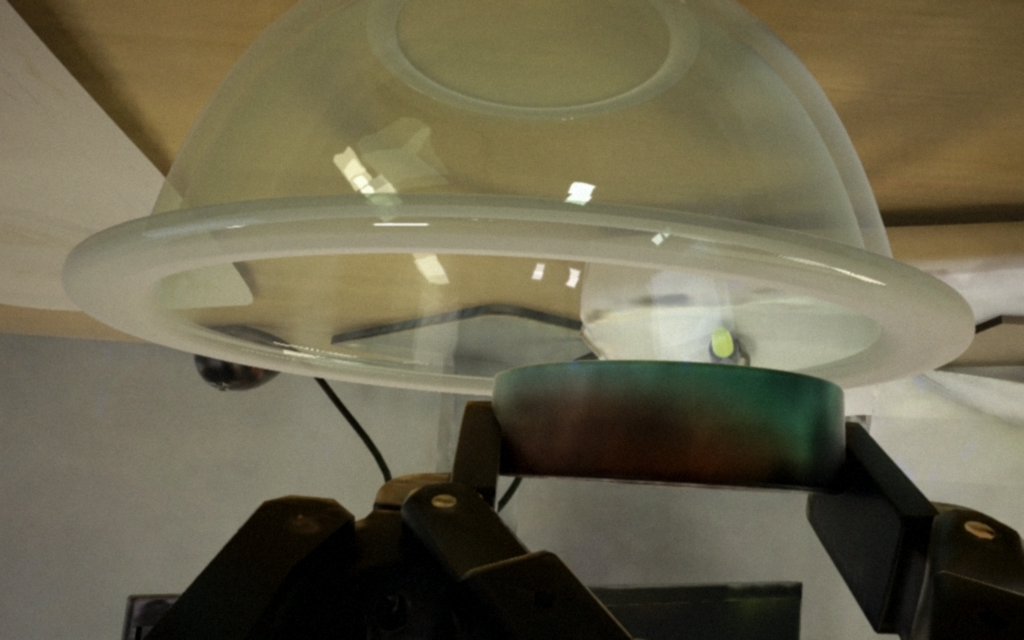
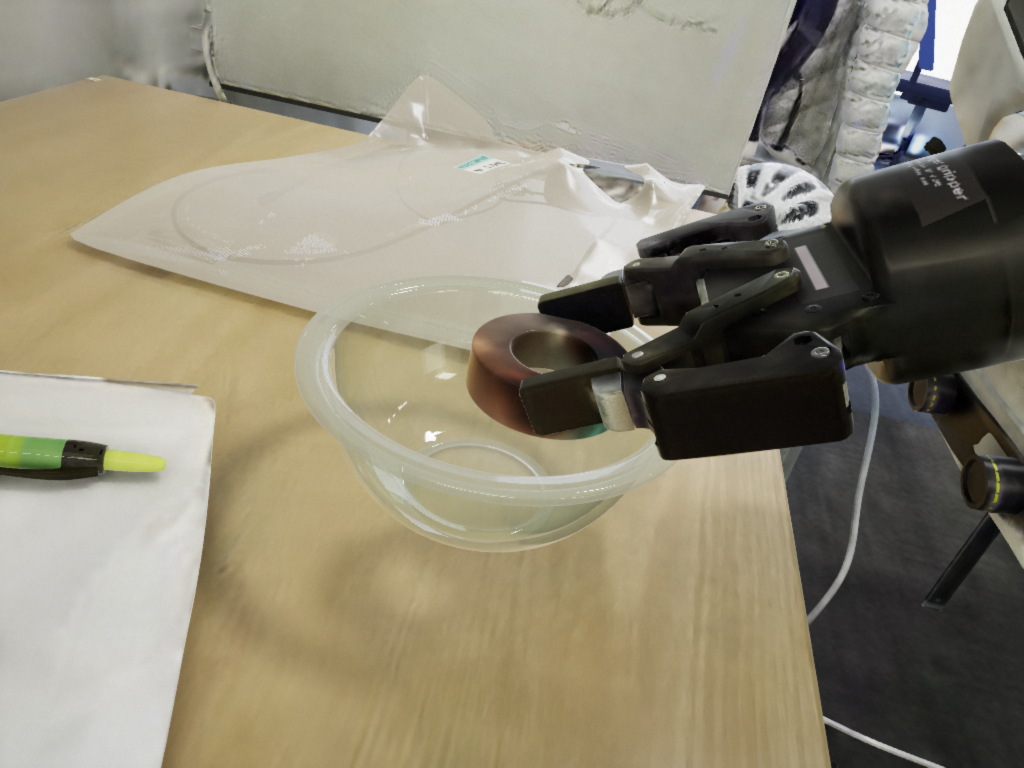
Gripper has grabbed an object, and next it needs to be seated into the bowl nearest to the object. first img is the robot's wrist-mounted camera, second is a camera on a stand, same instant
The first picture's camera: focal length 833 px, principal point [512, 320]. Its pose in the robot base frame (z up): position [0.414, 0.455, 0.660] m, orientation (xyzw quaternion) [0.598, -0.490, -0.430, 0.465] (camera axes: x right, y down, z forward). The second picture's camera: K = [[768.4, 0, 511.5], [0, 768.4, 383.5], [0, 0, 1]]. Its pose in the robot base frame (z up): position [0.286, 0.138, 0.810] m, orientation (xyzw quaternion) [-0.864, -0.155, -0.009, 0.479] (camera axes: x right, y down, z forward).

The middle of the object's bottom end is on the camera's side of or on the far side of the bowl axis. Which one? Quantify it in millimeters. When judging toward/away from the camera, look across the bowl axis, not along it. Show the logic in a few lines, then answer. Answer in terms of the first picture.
The first picture: leading end at [662, 385], bowl at [514, 356]
The second picture: leading end at [545, 391], bowl at [501, 360]
Let g be the gap along the axis, d the offset away from the first picture's camera, and s the offset to the right in the first picture
s ≈ 30.9 mm
In the first picture it looks 4.0 mm out along the axis: 0.99 g + 0.15 d - 0.01 s = 4.0
In the second picture it looks 20.1 mm across the axis (right is positive): -1.0 d + 0.05 s = 20.1
Solving: g = 7.2 mm, d = -18.6 mm
=> camera's side, 18.6 mm
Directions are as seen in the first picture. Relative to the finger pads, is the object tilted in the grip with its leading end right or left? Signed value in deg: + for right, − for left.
0
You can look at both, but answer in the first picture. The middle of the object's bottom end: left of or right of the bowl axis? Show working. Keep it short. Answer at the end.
Leading end at [662, 385], bowl at [514, 356]
Gap along the axis ≈ 7.3 mm
Pushed straight in, it lands at [663, 348]
Its miss has a component of 148.2 px right
Scale that way ≈ 4.8 px/mm
Offset = 148.2 / 4.8 = 30.9 mm
=> right
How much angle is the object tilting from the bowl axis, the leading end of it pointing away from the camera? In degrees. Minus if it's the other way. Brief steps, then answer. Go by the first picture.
Leading end at [662, 385]
10 mm back along its center line: [661, 437]
If it were straight, that would be at [661, 437]
The difference has a component of 0.0 px away from the camera
At about 0.6 px/mm, that's 0.0 / 0.6 = 0.0 mm
Its tail end leans asin(0.0 / 10) = 0° that way
=> 0
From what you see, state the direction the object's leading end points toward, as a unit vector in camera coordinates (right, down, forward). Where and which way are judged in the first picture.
[0.06, -0.98, 0.20]
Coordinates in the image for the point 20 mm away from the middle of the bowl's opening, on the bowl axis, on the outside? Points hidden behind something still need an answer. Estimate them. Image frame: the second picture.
[508, 321]
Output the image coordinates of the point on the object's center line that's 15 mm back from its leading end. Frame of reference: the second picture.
[552, 360]
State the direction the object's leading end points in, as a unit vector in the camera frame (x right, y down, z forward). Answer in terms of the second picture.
[-0.16, 0.83, 0.54]
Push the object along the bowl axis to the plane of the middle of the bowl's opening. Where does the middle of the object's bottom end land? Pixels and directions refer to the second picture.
[541, 405]
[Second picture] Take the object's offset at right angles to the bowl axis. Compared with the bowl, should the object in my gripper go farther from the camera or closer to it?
It should go farther from the camera.
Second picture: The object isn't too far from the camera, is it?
No, it isn't.
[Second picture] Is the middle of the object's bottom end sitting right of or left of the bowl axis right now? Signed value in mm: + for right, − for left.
+21.1
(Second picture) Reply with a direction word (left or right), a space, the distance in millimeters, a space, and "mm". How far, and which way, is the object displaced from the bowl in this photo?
right 21.1 mm
